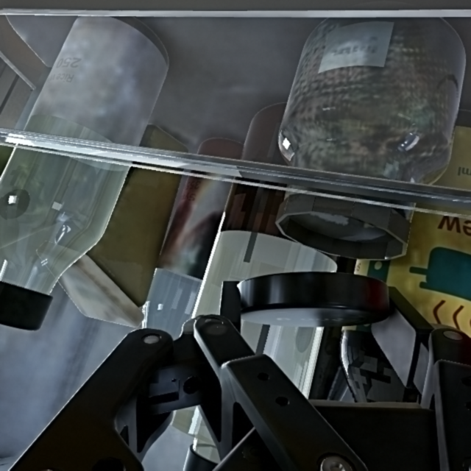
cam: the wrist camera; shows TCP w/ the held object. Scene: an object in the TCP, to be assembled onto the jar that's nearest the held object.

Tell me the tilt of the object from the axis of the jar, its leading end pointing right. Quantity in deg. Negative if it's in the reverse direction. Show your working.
Leading end at [309, 288]
10 mm back along its center line: [310, 314]
If it were straight, that would be at [303, 313]
The difference has a component of 6.9 px right
At about 2.61 px/mm, that's 6.9 / 2.61 = 2.6 mm
Its back end leans asin(2.6 / 10) = 15° that way, so its leading end points left
So: -15

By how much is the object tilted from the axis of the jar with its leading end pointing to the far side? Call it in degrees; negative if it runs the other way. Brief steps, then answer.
If it were straight, the object would be seen about 80° from end-on
It's seen about 79° from end-on
Its back end leans 80 - 79 = 1° to the near side, so its leading end points to the far side
So: 1
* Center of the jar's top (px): [338, 238]
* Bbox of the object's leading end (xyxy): [235, 271, 387, 301]
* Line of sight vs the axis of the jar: 72 degrees
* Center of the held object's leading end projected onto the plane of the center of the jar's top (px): [322, 237]
